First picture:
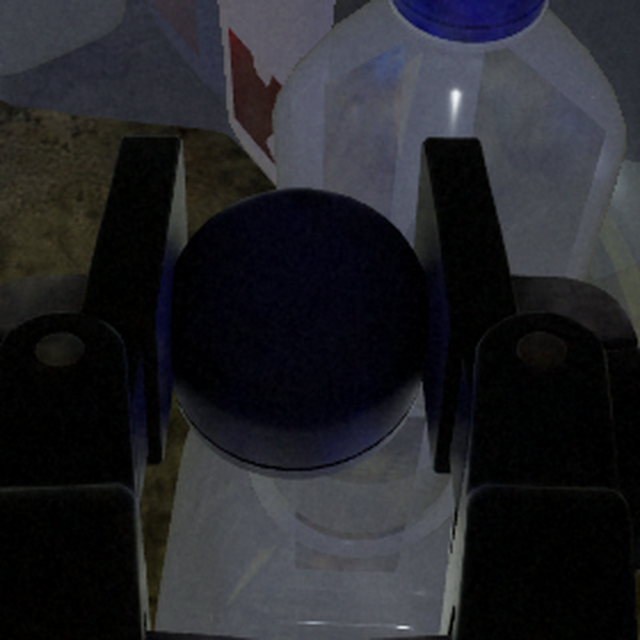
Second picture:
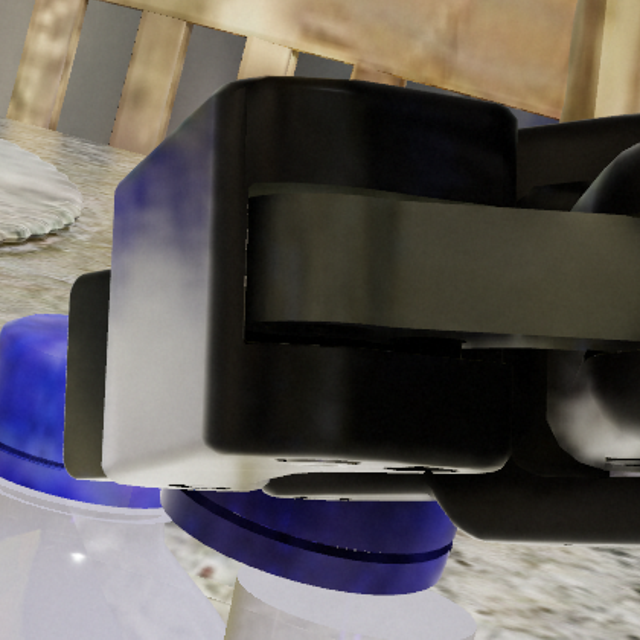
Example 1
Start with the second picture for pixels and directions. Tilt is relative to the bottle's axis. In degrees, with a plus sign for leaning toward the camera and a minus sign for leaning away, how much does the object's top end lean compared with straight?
+5°
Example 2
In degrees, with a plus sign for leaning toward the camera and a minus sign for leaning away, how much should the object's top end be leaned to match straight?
-5°
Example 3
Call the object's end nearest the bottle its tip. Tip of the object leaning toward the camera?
No
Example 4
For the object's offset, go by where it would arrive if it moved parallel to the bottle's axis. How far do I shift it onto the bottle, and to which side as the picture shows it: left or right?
7 mm to the right
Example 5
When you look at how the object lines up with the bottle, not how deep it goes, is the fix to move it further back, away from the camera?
Yes
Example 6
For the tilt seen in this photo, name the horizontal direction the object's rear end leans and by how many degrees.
Right, 3°
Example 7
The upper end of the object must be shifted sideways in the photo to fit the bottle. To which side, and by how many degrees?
Left, 3°
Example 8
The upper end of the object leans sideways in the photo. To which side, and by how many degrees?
Right, 3°
